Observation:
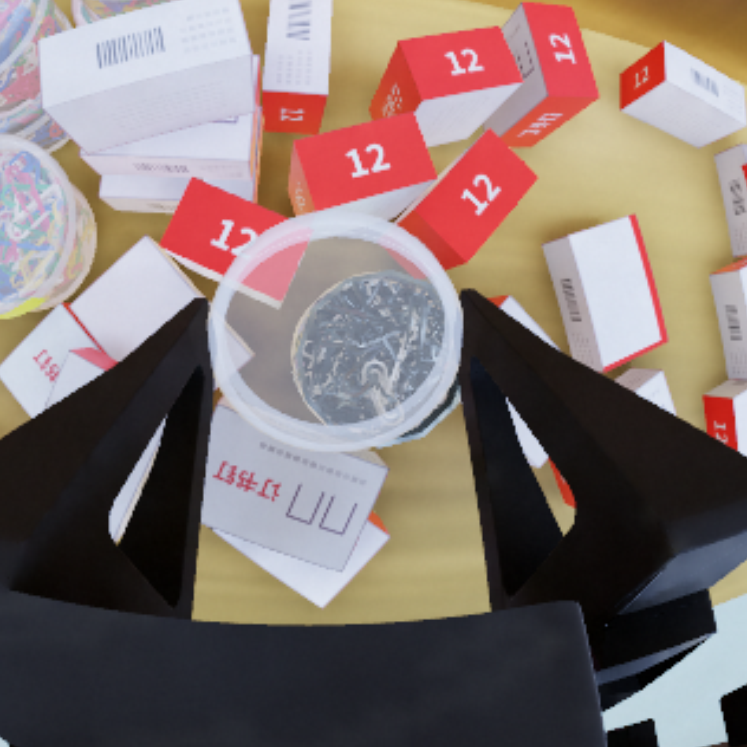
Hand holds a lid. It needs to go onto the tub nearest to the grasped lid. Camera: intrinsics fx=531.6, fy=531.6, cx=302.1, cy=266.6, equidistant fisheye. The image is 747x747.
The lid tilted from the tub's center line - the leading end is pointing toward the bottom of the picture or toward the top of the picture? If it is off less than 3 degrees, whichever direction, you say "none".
Up
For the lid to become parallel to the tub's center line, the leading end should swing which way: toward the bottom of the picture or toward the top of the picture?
Down
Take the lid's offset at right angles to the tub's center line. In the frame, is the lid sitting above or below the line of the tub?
Above
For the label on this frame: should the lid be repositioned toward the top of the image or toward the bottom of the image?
Bottom
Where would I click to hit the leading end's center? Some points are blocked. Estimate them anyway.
(335, 332)
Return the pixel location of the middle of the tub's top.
(386, 359)
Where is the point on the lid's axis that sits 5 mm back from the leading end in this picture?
(335, 342)
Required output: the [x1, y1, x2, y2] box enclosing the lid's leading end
[213, 211, 456, 433]
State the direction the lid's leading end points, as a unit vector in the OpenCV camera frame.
[0.04, -0.29, 0.96]
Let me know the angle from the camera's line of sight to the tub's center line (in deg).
13 degrees
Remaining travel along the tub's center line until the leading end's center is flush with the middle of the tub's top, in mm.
Can't tell exactly from nearly end-on: about 11 to 27 mm. A look from the side would help.
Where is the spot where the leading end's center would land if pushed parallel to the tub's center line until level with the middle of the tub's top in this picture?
(324, 332)
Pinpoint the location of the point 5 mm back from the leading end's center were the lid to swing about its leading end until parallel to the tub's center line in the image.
(337, 332)
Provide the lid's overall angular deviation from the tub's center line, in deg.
24 degrees
